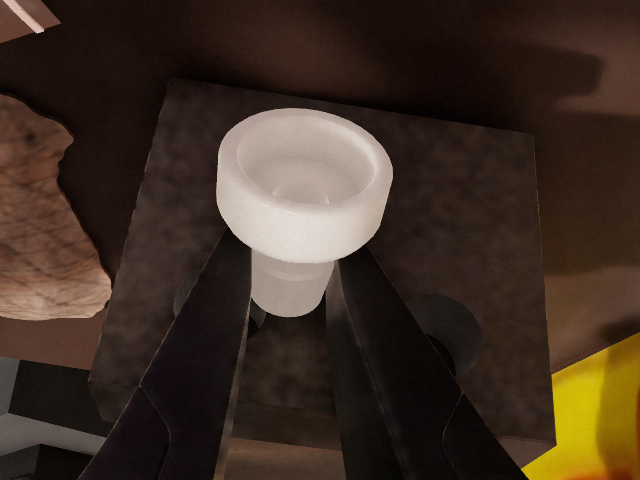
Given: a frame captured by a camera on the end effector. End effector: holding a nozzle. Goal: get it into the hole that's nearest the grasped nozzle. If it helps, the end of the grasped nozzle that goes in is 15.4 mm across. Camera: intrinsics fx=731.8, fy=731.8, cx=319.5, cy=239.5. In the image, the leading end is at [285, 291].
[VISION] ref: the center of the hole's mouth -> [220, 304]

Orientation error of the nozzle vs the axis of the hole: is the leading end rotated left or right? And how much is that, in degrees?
0 deg
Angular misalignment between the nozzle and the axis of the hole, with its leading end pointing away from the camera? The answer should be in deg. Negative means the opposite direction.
-16
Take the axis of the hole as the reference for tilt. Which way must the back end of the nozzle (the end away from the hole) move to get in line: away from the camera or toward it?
Toward it
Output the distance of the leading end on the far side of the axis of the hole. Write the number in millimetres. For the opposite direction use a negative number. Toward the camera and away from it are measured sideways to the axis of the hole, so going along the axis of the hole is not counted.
-1.4
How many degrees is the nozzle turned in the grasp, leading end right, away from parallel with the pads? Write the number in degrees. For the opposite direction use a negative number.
-1
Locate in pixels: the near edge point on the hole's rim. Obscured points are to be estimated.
[214, 347]
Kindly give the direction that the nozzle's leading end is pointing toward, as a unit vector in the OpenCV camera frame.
[-0.14, 0.72, 0.68]
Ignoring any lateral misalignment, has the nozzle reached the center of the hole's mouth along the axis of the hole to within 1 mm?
no
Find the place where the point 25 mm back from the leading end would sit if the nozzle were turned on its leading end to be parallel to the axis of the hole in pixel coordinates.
[301, 210]
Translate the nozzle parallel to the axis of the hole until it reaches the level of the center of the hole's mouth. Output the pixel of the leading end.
[280, 317]
